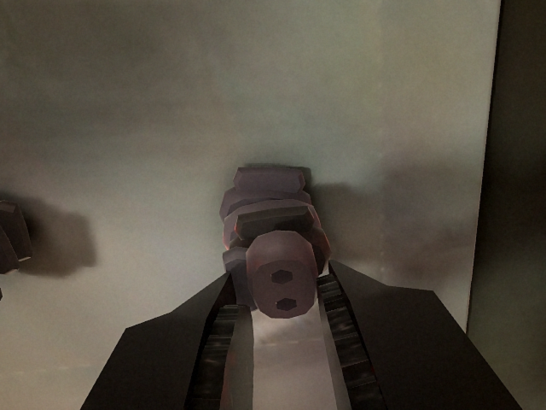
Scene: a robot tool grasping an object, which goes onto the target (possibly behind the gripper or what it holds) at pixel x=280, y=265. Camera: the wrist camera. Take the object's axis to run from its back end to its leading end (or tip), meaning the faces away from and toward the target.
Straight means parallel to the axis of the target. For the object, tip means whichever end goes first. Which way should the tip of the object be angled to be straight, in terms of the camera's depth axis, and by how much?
Away from the camera, 13°

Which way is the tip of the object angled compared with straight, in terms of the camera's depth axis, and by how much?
Toward the camera, 13°

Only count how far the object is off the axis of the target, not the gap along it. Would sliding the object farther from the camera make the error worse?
No
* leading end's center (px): x=281, y=262
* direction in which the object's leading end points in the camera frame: [-0.07, -0.70, 0.71]
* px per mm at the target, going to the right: 4.8
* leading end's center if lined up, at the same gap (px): x=281, y=273
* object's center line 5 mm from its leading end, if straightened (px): x=283, y=278
